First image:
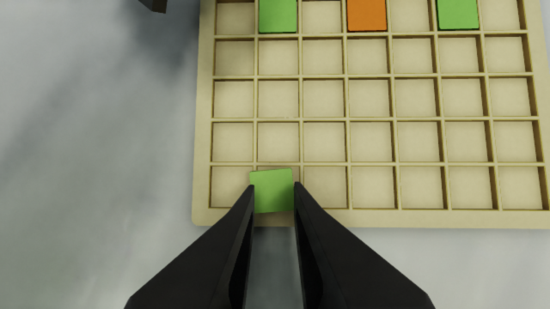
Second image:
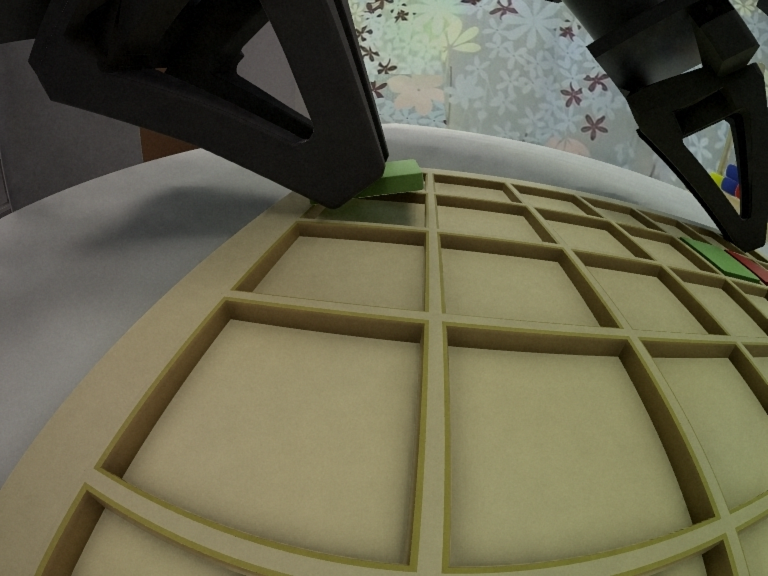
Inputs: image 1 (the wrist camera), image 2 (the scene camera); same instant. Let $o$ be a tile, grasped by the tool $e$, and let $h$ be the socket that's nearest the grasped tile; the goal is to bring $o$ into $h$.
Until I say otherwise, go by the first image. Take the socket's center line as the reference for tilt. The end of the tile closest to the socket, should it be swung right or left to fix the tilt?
It should be swung left.
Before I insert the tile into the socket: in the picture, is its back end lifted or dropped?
Dropped
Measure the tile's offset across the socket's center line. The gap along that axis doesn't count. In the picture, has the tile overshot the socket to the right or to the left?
It has overshot to the left.
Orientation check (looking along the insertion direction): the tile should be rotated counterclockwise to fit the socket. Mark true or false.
False
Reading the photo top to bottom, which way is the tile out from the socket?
Toward the bottom
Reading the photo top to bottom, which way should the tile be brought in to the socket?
Toward the top
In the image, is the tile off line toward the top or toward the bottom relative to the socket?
Toward the bottom
